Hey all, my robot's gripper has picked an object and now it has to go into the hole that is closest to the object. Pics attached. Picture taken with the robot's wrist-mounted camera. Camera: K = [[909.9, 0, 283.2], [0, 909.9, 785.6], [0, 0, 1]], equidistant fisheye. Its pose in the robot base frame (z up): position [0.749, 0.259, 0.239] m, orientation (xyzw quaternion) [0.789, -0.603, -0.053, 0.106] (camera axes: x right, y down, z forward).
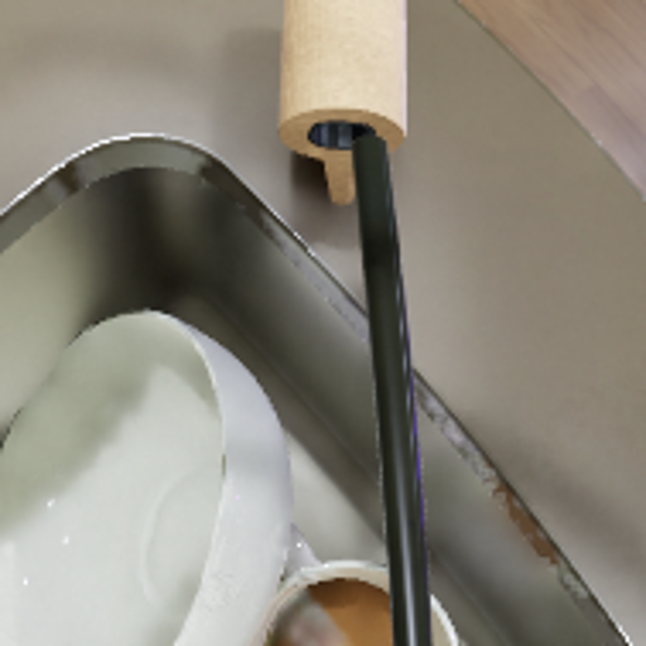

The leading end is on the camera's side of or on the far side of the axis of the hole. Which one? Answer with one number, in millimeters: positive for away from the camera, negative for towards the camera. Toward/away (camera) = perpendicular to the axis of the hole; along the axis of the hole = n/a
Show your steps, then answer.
Leading end at [368, 143], hole at [341, 135]
Gap along the axis ≈ 7.0 mm
Pushed straight in, it lands at [368, 117]
Its miss has a component of 19.3 px towards the camera
Scale that way ≈ 1.97 px/mm
Offset = 19.3 / 1.97 = 9.8 mm
Final answer: -9.8

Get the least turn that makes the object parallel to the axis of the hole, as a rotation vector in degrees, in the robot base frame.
[3, -13, -4]

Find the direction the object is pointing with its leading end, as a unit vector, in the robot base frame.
[0.93, 0.29, -0.23]

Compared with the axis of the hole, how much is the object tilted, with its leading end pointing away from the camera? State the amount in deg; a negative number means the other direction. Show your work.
If it were straight, the object would be seen about 63° from end-on
It's seen about 50° from end-on
Its tail end leans 63 - 50 = 13° towards the camera, so its leading end points away from the camera
Final answer: 13

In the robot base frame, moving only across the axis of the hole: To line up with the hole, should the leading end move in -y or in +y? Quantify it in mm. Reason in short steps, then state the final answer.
Move right ≈ -5.9 mm, along [0.23, -0.97, 0.11]
Move away from the camera ≈ 9.8 mm, along [0.03, -0.11, -0.99]
y: -5.9 × -0.97 + 9.8 × -0.11 = 4.6 mm
Final answer: +y, 4.6 mm

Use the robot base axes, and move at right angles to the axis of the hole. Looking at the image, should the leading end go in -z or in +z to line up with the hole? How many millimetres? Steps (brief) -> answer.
Move right ≈ -5.9 mm, along [0.23, -0.97, 0.11]
Move away from the camera ≈ 9.8 mm, along [0.03, -0.11, -0.99]
z: -5.9 × 0.11 + 9.8 × -0.99 = -10.4 mm
Final answer: -z, 10.4 mm

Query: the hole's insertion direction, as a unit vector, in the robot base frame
[0.97, 0.24, 0.00]

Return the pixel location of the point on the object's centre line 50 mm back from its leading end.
[389, 334]
